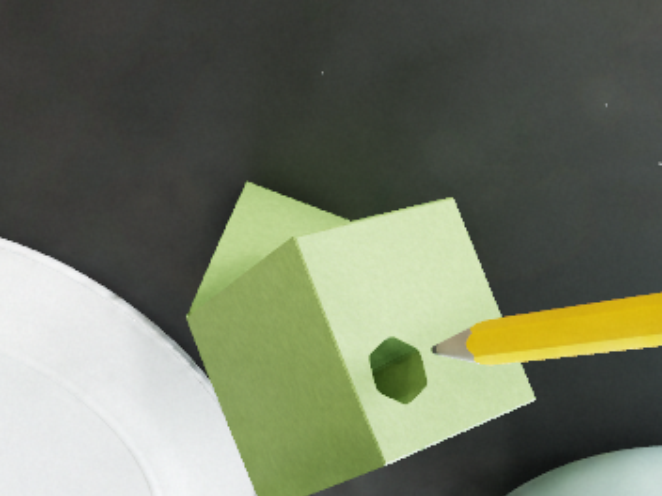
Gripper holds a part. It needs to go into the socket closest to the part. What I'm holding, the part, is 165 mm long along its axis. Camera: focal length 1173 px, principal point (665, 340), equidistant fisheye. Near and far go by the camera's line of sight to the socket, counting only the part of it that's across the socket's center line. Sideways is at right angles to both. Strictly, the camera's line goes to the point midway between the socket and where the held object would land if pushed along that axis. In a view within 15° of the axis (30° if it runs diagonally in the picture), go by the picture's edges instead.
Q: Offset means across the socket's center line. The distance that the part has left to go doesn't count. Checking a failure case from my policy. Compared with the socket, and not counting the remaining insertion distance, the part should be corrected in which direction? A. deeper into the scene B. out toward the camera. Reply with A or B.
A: A
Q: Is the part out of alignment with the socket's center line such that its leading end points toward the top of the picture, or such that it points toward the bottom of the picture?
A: Up
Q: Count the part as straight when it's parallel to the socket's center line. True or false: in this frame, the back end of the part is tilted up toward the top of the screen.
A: False
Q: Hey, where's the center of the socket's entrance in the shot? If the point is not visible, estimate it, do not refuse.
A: (398, 370)
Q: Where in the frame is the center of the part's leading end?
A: (433, 350)
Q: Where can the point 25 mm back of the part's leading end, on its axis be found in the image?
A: (524, 337)
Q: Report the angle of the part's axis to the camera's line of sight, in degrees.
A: 38
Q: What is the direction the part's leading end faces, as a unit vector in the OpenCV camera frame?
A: [-0.75, 0.09, 0.65]
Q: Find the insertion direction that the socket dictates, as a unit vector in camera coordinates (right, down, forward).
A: [-0.71, 0.29, 0.65]
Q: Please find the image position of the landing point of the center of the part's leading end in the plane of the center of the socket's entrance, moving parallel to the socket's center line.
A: (391, 371)
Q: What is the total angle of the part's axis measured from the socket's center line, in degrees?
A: 11
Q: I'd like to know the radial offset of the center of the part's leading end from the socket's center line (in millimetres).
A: 1.8
